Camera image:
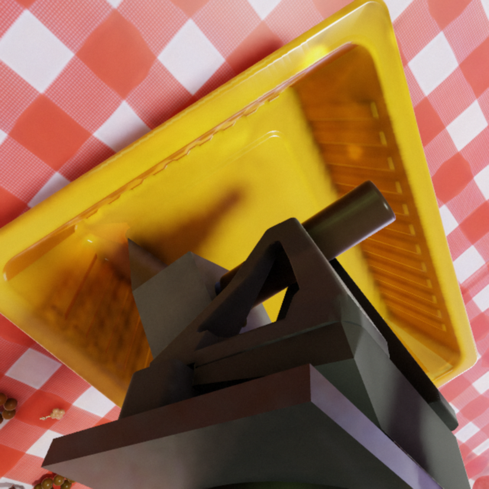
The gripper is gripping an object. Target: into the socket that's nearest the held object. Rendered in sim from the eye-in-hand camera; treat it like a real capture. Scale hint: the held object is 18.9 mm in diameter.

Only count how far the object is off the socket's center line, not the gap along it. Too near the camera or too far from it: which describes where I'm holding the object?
Too near the camera.
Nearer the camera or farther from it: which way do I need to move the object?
Farther from it.
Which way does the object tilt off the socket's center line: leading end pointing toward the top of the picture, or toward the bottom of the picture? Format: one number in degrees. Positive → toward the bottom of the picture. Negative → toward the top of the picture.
-1
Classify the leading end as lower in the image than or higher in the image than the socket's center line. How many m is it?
0.003 m higher
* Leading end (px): [232, 295]
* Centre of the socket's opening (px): [231, 304]
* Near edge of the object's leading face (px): [225, 299]
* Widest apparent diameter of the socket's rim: 53 px
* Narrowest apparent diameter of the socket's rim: 18 px
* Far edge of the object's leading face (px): [238, 291]
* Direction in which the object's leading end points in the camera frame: [-0.80, 0.54, 0.27]
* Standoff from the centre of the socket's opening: 0.003 m
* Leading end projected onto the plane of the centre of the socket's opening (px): [226, 299]
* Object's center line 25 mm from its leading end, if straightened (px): [279, 264]
